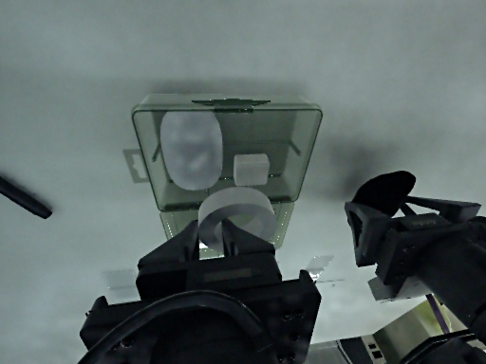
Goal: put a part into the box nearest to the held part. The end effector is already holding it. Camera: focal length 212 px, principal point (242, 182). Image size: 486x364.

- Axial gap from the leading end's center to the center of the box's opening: 37.6 mm
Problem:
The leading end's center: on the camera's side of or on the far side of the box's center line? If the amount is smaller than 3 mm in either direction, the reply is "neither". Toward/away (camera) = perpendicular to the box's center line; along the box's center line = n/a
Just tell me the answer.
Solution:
Far side
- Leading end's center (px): (235, 213)
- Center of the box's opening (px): (232, 166)
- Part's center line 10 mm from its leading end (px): (237, 221)
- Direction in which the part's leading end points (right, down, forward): [-0.16, -0.59, 0.79]
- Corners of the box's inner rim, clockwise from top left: (131, 111), (323, 110), (296, 201), (159, 211)
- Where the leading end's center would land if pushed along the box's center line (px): (231, 187)
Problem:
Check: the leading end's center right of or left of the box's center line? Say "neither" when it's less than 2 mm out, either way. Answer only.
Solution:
Left
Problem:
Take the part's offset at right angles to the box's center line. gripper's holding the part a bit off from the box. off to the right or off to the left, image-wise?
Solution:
to the left
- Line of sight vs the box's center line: 35.9°
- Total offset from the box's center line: 26.5 mm
